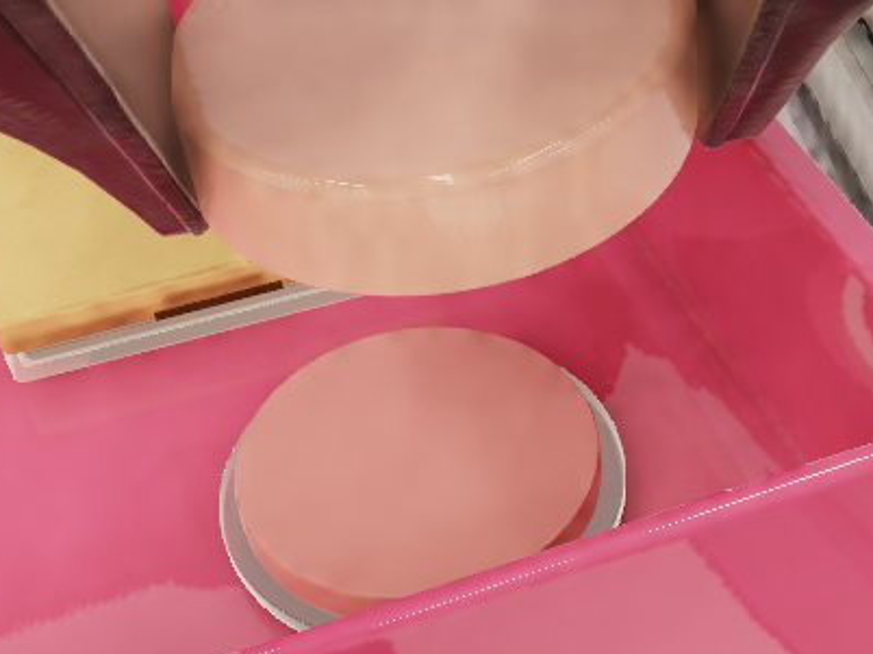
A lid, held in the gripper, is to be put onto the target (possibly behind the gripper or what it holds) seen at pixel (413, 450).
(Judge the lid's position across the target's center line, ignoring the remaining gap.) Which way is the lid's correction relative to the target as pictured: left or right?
Left

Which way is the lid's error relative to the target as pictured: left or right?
Right
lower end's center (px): (436, 125)
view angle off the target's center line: 43.2°
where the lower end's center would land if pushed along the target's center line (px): (474, 419)
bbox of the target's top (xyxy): [233, 324, 597, 595]
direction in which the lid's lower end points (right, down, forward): [0.17, 0.64, 0.75]
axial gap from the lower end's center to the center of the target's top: 0.047 m

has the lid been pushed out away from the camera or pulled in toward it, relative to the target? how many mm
pushed out away from the camera, 4 mm
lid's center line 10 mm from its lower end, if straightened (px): (426, 46)
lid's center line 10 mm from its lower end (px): (425, 46)

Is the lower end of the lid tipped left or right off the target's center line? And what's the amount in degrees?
right, 0.4°

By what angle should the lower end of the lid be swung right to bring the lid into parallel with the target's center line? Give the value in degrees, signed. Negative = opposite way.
-0.4
